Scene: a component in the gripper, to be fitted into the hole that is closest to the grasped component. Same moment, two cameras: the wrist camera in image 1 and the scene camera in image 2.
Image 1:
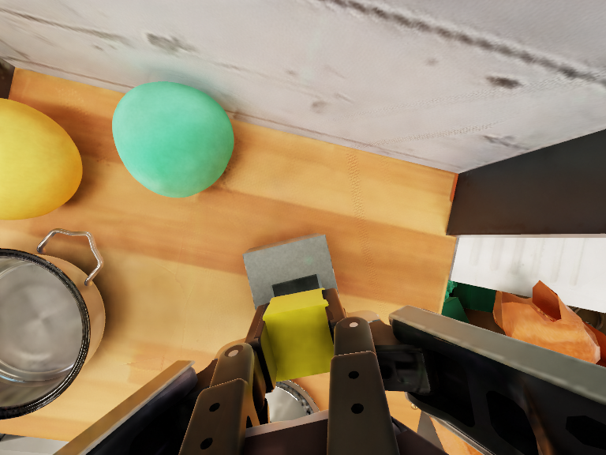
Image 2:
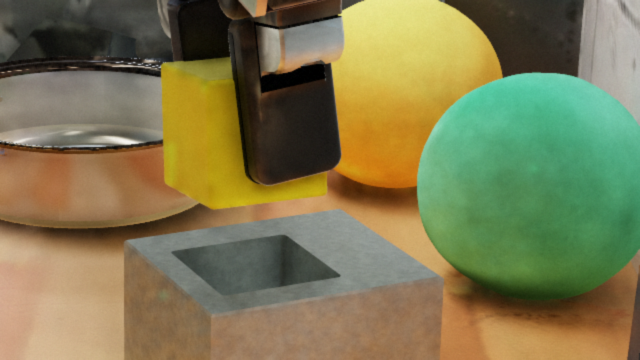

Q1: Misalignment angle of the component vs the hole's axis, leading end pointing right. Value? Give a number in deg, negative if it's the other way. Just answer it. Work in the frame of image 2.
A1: 2
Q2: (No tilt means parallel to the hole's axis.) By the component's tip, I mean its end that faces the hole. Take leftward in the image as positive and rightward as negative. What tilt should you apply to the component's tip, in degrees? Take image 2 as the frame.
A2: 2°
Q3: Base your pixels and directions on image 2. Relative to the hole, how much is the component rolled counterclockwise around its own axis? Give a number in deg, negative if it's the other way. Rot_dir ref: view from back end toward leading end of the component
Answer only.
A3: -2
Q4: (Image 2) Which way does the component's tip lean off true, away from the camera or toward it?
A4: Toward
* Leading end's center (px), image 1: (303, 318)
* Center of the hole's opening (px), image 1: (300, 303)
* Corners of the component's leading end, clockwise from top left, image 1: (271, 297), (324, 287), (335, 340), (281, 350)
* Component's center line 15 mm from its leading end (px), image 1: (302, 330)
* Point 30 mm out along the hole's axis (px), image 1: (305, 321)
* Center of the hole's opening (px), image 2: (254, 263)
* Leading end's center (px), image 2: (244, 190)
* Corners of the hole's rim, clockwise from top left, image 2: (169, 251), (284, 234), (342, 276), (222, 296)
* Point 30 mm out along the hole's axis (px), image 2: (257, 142)
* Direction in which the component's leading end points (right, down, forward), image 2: [0.01, 0.97, 0.22]
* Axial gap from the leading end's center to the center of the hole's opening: 18.4 mm
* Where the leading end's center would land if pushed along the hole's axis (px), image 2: (243, 264)
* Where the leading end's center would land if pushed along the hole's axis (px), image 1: (300, 308)
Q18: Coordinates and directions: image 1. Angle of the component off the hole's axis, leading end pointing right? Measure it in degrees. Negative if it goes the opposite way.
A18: 6
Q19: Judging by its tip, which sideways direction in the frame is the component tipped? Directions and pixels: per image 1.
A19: Right
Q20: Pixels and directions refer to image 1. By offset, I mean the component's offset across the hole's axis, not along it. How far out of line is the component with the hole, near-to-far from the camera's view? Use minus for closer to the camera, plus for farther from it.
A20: +2.6 mm
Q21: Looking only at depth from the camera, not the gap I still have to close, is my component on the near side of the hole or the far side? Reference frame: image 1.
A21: It's on the far side.
